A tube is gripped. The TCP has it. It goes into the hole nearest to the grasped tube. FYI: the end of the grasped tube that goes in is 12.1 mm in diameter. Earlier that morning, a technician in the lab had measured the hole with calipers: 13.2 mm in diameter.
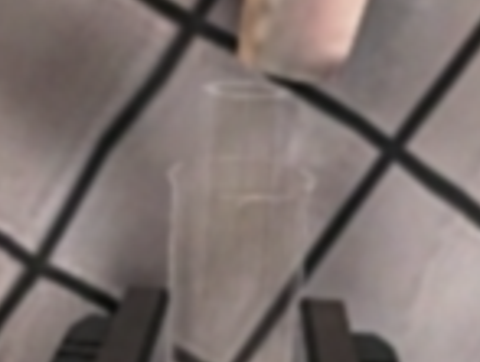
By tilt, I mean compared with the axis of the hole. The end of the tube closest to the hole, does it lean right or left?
It leans left.
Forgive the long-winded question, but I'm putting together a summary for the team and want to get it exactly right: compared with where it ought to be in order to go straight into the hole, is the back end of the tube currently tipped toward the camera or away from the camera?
Toward
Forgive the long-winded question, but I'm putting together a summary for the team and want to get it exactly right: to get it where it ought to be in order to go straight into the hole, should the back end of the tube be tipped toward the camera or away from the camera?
Away
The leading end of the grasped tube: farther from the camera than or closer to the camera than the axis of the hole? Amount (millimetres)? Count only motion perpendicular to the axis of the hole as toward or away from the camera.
Unclear from this view: somewhere between 5.0 mm closer and 5.0 mm farther. A closer look or another angle would help.
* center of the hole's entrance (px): [288, 68]
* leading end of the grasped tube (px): [247, 89]
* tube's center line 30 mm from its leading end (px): [235, 292]
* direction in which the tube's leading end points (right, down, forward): [0.06, -0.98, -0.21]
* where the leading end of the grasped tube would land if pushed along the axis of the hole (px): [252, 64]
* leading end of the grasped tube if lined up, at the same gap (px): [282, 93]
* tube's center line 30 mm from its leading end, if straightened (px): [205, 283]
